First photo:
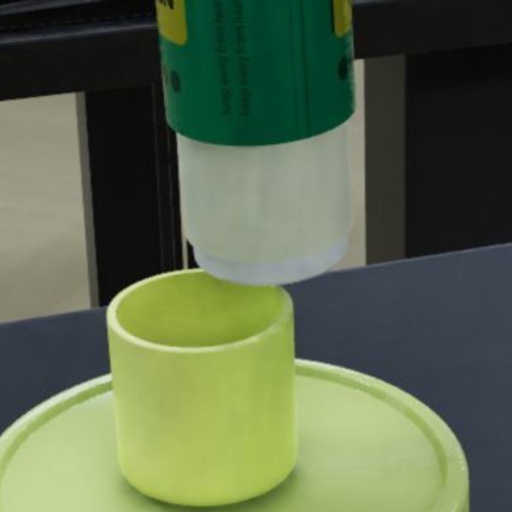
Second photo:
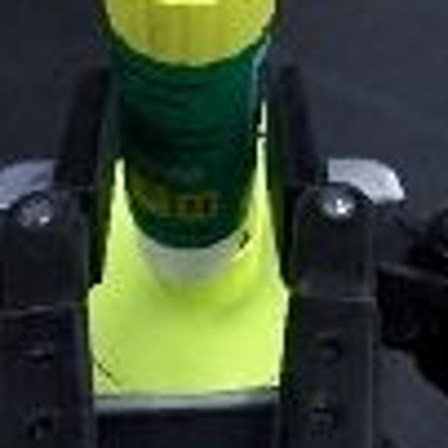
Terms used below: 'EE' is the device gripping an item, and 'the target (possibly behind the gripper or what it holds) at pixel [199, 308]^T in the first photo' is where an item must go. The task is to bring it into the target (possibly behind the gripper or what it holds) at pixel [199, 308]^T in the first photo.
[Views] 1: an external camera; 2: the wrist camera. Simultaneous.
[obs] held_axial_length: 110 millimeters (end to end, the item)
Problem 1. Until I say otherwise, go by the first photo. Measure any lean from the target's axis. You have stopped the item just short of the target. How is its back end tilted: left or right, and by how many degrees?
Left, 2°
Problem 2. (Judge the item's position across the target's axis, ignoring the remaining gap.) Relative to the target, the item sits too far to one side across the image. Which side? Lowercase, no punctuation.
right
